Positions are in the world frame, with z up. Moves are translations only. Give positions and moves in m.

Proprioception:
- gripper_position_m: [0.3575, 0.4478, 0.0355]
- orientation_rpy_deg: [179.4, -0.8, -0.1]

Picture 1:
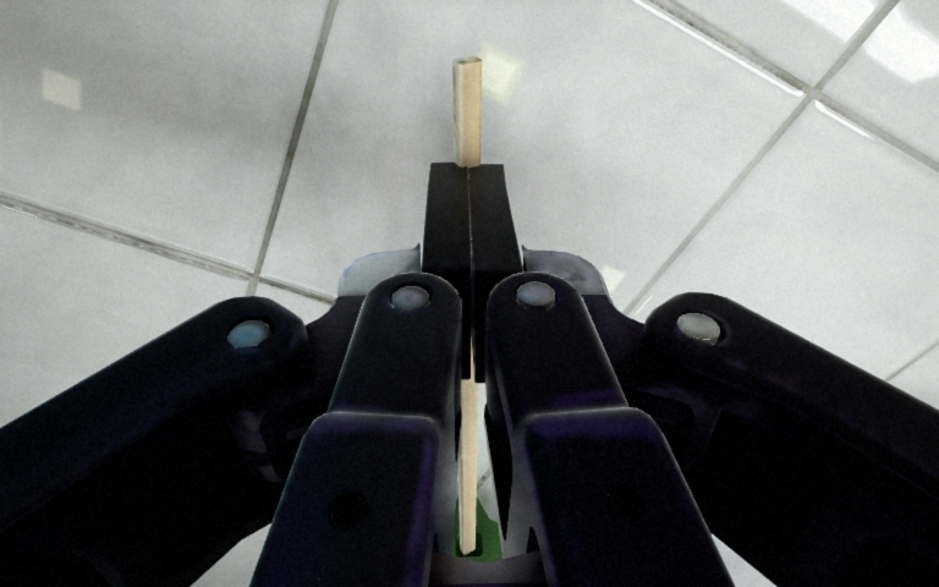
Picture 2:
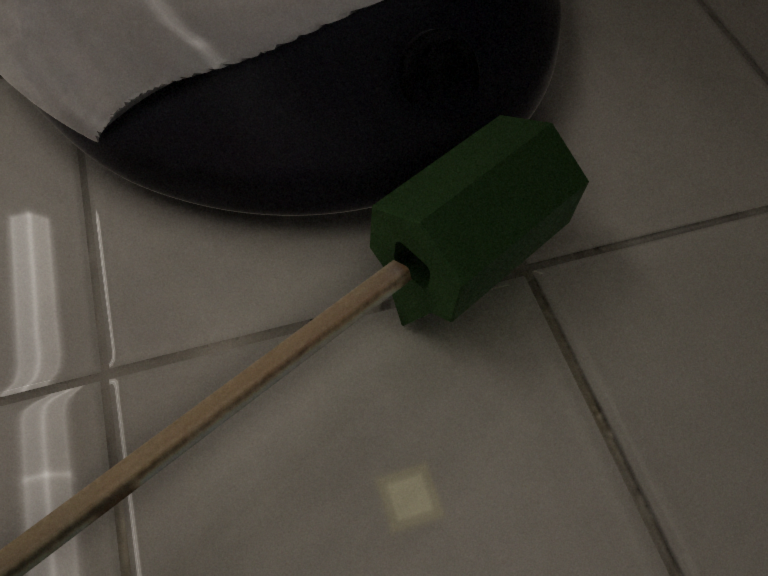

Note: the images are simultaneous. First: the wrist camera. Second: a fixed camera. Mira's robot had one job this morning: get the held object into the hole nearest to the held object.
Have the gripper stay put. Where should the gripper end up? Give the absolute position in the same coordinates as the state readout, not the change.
[0.3575, 0.4478, 0.0355]
